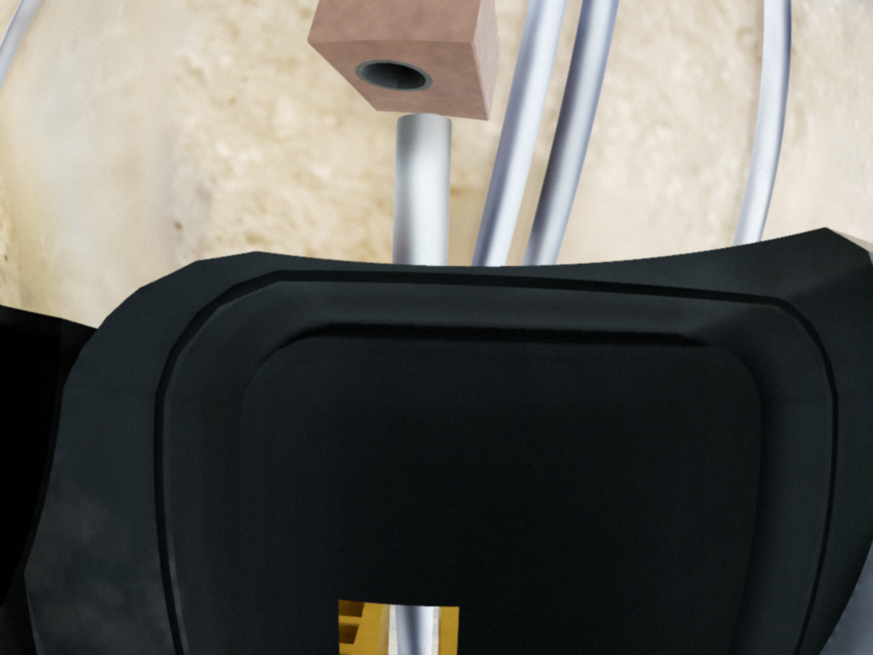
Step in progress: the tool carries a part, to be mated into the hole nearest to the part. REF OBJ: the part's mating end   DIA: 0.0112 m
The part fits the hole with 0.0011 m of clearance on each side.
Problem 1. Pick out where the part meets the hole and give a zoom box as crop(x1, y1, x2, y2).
crop(280, 20, 590, 330)
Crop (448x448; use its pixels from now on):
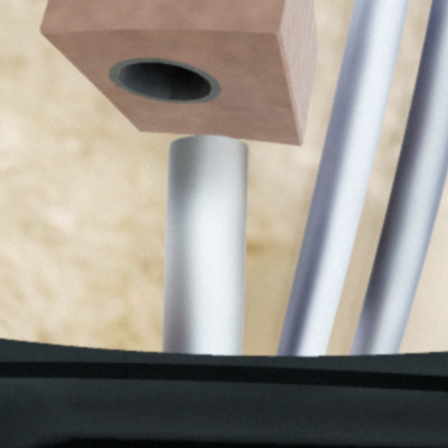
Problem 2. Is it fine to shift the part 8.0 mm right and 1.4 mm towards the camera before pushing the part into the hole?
Not yet. That move goes the wrong way. Swing the part's tail end 8 degrees left, pivoting on its leading end. Move the part 8.0 mm left and 1.4 mm towards the camera. Then push it straight in.
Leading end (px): [209, 146]
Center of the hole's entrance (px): [164, 82]
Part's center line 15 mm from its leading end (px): [205, 247]
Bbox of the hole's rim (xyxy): [118, 62, 212, 100]
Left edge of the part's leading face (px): [168, 145]
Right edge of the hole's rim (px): [212, 90]
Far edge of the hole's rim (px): [163, 99]
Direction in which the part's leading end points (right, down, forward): [0.03, -0.98, -0.20]
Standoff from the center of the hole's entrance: 8.4 mm
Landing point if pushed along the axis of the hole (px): [218, 95]
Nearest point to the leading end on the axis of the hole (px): [153, 134]
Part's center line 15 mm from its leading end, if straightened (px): [190, 246]
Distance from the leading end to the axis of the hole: 8.1 mm
